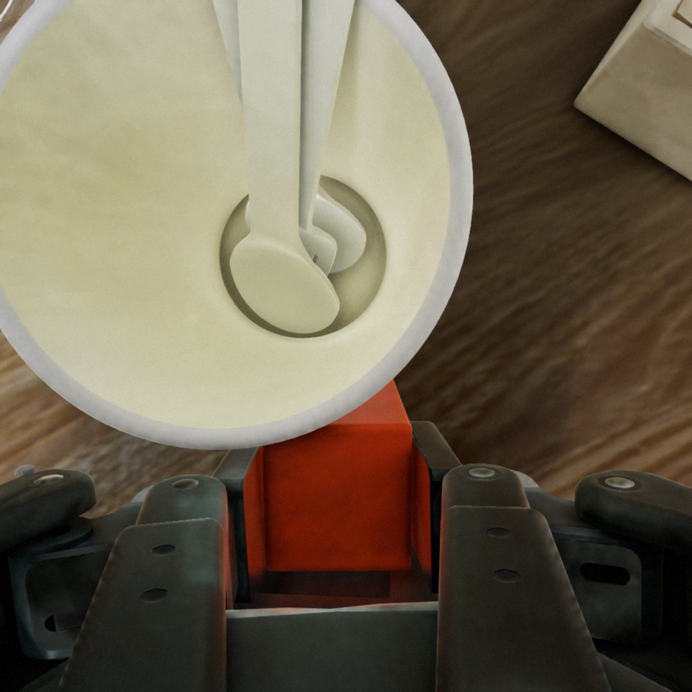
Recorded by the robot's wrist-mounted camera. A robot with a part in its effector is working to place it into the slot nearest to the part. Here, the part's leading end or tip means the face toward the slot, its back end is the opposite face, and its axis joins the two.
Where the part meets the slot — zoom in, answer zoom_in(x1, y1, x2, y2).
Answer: zoom_in(190, 330, 550, 690)
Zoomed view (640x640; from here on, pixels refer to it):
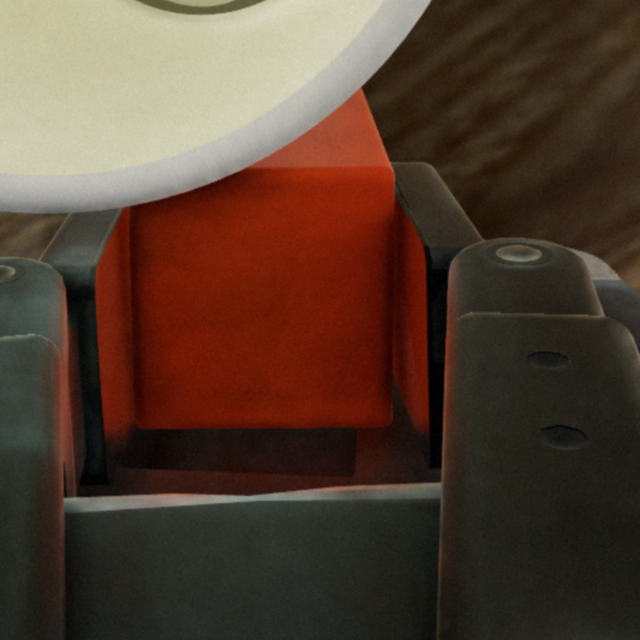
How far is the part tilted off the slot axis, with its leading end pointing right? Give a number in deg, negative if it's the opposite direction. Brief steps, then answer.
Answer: Leading end at (266, 321)
20 mm back along its center line: (264, 179)
If it were straight, that would be at (265, 176)
The difference has a component of 1.1 px left
At about 7.45 px/mm, that's 1.1 / 7.45 = 0.1 mm
Its back end leans asin(0.1 / 20) = 0° that way
Final answer: 0
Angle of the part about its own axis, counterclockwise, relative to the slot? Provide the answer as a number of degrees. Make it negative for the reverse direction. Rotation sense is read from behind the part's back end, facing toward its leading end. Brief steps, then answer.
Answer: Across its leading end, its midline runs from (161, 322) to (370, 320)
Matched to the slot, that would run from (163, 318) to (371, 324)
So it's rolled about 5° counterclockwise
Final answer: 5
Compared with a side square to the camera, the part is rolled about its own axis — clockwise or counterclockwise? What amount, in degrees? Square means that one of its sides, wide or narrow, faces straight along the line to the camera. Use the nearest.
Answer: clockwise, 1°
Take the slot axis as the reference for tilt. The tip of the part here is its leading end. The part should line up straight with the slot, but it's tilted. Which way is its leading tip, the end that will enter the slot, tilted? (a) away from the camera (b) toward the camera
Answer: a
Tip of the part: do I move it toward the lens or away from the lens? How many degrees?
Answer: Toward the lens, 5°
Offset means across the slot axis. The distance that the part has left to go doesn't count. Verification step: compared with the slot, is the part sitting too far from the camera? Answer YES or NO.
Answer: YES
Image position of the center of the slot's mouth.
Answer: (247, 366)
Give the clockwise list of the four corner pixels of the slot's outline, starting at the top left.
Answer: (177, 294), (362, 299), (354, 477), (75, 465)
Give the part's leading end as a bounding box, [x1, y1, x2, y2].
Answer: [133, 246, 393, 432]
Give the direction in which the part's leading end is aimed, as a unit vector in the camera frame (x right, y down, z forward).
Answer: [0.01, 0.99, 0.15]
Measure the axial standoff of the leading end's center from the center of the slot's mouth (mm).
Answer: 5.4 mm
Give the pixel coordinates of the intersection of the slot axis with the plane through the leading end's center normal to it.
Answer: (246, 326)
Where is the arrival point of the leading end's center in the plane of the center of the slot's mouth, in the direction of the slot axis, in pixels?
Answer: (266, 360)
